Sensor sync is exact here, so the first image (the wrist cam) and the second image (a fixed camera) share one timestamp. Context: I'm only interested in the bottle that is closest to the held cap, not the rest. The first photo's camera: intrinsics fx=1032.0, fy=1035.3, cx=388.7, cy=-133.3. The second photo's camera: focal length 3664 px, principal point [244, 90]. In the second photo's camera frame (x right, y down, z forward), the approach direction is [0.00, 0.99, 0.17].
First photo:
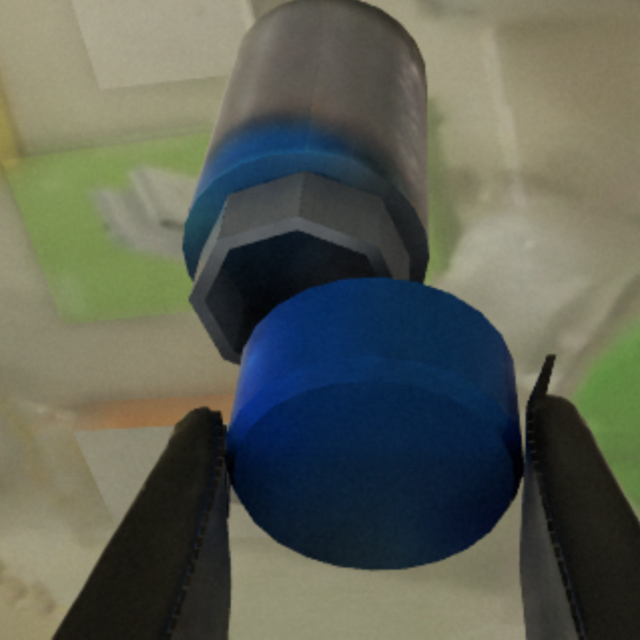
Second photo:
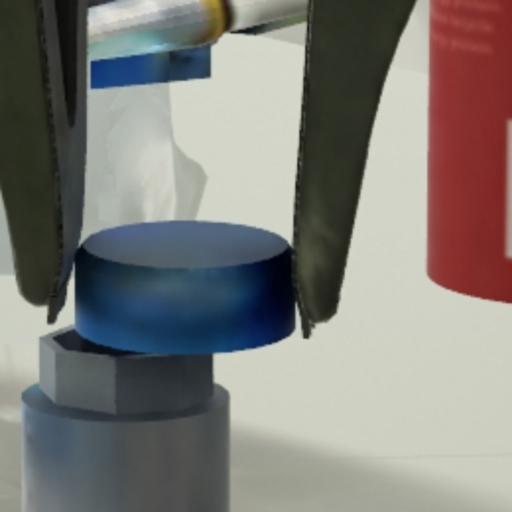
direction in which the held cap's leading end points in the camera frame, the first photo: [0.02, -0.41, 0.91]

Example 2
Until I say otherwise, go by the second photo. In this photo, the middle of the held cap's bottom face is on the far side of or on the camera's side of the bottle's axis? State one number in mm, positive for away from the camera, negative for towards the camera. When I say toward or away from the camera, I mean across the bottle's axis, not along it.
-6.7
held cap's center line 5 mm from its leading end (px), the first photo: [375, 429]

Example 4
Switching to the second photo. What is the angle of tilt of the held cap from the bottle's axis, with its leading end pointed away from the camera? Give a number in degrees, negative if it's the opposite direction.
1.4
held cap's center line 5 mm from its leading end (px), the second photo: [185, 284]
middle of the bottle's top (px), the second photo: [125, 338]
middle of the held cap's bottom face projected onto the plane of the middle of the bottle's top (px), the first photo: [378, 354]
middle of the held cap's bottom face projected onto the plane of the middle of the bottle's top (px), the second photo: [185, 351]
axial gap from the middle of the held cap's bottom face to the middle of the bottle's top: 3.1 mm
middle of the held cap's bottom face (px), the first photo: [377, 381]
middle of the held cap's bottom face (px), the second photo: [185, 325]
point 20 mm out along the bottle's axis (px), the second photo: [125, 173]
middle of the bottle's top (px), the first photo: [297, 305]
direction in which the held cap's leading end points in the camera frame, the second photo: [-0.01, 0.98, 0.19]

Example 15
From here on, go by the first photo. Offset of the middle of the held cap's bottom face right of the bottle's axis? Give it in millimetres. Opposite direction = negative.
8.1
